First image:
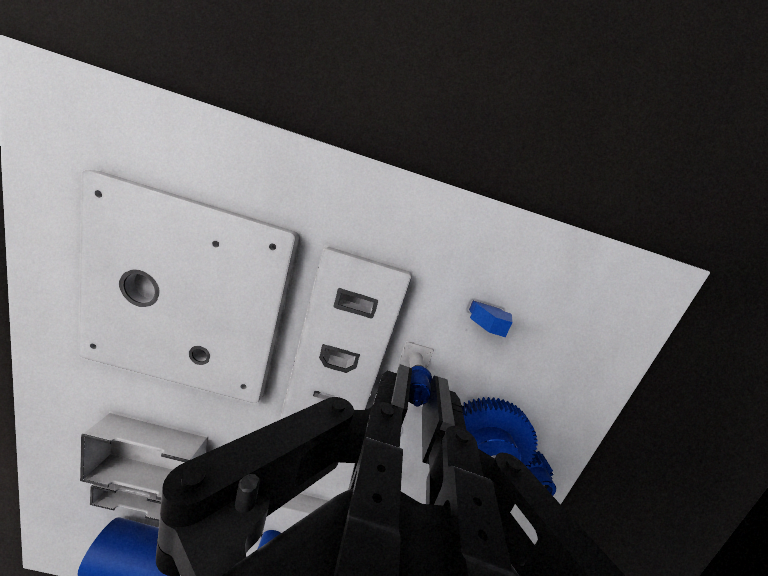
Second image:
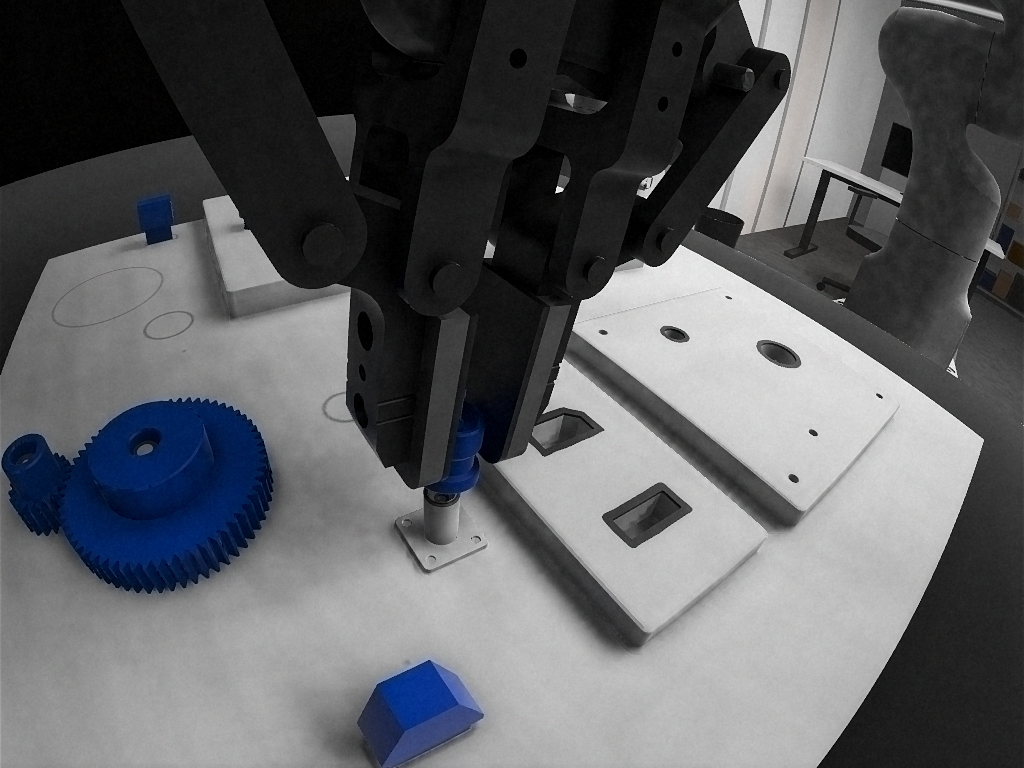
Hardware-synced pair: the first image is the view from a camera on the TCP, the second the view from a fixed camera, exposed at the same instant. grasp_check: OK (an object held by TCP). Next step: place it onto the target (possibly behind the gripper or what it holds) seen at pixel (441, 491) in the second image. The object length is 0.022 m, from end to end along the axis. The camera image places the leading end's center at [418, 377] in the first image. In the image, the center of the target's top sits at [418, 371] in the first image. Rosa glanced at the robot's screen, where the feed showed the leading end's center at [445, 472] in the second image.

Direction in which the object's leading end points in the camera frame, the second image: [-0.18, 0.86, 0.49]
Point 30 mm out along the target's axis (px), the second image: [445, 383]
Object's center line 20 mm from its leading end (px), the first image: [417, 401]
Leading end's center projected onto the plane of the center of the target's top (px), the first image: [417, 371]

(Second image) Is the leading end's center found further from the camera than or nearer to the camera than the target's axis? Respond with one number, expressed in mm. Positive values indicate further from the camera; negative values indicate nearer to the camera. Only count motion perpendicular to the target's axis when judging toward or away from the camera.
0.0

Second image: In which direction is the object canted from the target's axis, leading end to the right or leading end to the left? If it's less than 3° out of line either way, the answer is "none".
Left
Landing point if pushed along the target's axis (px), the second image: [444, 491]

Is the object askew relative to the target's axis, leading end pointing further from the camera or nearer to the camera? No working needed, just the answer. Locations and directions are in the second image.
Nearer

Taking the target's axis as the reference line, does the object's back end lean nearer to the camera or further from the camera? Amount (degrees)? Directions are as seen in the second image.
Further, 6.2°
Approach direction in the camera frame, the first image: [0.01, -0.29, 0.96]
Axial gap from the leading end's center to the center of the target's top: 6.1 mm
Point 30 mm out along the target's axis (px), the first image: [424, 406]

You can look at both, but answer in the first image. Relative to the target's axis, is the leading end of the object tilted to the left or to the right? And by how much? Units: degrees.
Right, 7.5°

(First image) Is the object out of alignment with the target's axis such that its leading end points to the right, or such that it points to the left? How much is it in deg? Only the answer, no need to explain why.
Right, 7.5°
